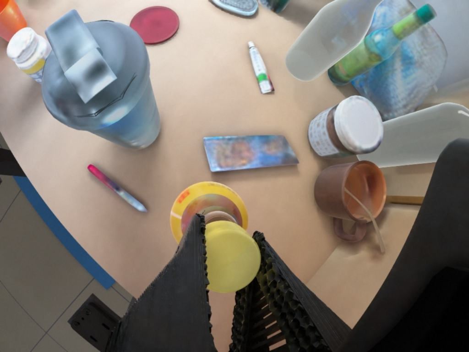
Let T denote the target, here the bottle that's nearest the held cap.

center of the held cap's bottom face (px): [220, 250]
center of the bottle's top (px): [219, 233]
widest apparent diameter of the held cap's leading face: 63 px
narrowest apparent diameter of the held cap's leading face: 58 px
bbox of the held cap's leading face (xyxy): [189, 220, 251, 279]
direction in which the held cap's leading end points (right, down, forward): [-0.24, -0.02, 0.97]
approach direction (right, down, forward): [-0.21, 0.05, 0.98]
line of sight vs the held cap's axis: 21.5°
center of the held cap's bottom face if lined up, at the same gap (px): [229, 247]
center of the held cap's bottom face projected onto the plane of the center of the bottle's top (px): [212, 236]
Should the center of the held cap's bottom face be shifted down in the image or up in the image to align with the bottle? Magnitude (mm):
1.8 mm up
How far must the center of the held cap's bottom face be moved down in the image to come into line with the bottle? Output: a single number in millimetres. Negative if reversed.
-1.8
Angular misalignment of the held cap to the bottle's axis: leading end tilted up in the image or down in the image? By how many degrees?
3.8° up
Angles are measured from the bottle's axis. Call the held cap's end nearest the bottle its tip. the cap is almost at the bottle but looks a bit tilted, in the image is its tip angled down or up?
its tip is angled up.
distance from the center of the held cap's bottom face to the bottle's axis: 4.6 mm
